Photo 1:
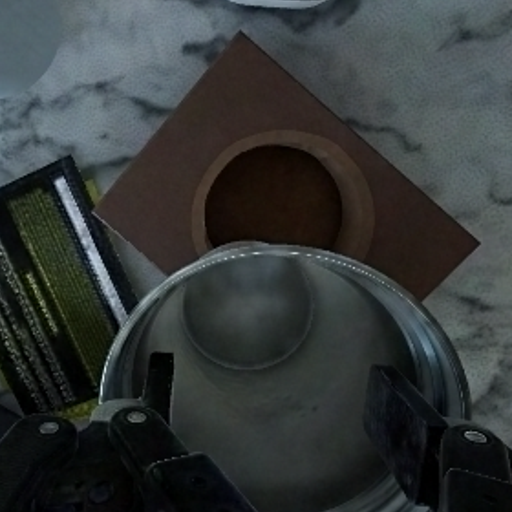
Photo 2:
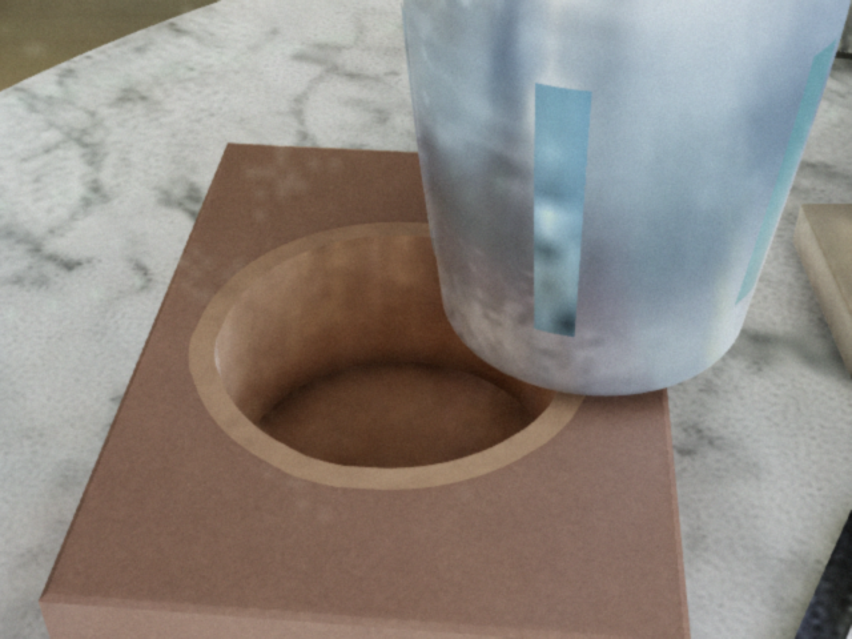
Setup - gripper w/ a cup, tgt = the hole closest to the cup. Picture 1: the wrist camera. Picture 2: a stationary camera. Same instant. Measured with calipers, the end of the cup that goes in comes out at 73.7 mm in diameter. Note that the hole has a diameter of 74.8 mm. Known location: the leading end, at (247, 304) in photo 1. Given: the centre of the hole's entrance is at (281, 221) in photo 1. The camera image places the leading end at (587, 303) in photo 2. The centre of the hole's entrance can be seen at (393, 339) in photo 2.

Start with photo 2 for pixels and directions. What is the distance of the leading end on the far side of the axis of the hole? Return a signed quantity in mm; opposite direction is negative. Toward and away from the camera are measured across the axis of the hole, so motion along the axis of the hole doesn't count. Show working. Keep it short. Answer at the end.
Leading end at (587, 303), hole at (393, 339)
Gap along the axis ≈ 0.6 mm
Pushed straight in, it lands at (586, 305)
Its miss has a component of 42.6 px away from the camera
Scale that way ≈ 2.97 px/mm
Offset = 42.6 / 2.97 = 14.3 mm
=> 14.3

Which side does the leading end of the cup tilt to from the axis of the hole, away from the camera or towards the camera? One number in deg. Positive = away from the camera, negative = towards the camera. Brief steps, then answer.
Leading end at (587, 303)
50 mm back along its center line: (609, 97)
If it were straight, that would be at (609, 99)
The difference has a component of 1.8 px away from the camera
At about 2.59 px/mm, that's 1.8 / 2.59 = 0.7 mm
Its rear end leans asin(0.7 / 50) = 1° that way, so its leading end points towards the camera
=> -1

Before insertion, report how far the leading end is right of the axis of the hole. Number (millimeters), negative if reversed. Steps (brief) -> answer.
Leading end at (587, 303), hole at (393, 339)
Gap along the axis ≈ 0.6 mm
Pushed straight in, it lands at (586, 305)
Its miss has a component of 192.1 px right
Scale that way ≈ 4.67 px/mm
Offset = 192.1 / 4.67 = 41.1 mm
=> 41.1
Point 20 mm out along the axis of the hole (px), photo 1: (287, 226)
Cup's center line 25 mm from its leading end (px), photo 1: (251, 319)
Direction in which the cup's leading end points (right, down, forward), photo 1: [0.08, -0.18, 0.98]
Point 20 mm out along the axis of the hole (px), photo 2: (391, 263)
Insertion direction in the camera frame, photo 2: [0.00, 0.77, 0.64]
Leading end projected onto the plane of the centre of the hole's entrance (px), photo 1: (247, 304)
